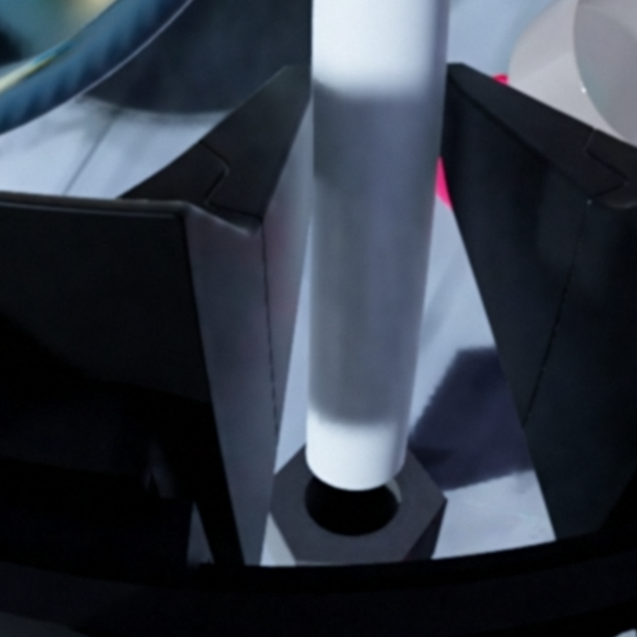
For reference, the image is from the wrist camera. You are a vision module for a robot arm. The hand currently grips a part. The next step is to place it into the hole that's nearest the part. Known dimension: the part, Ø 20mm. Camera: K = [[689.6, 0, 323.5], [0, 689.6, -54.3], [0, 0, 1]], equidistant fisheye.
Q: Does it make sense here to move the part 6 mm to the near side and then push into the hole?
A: No. That move goes the wrong way. Tilt the part's back end 6° to the near side, pivoting on its leading end. Move the part 6 mm to the far side. Then push it straight in.
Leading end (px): [355, 454]
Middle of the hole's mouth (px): [352, 497]
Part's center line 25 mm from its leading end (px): [361, 374]
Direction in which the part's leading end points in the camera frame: [-0.02, 0.99, 0.15]
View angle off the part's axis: 39°
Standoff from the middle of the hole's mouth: 29 mm
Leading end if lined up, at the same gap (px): [354, 432]
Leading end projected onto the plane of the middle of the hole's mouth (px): [352, 517]
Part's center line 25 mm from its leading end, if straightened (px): [358, 383]
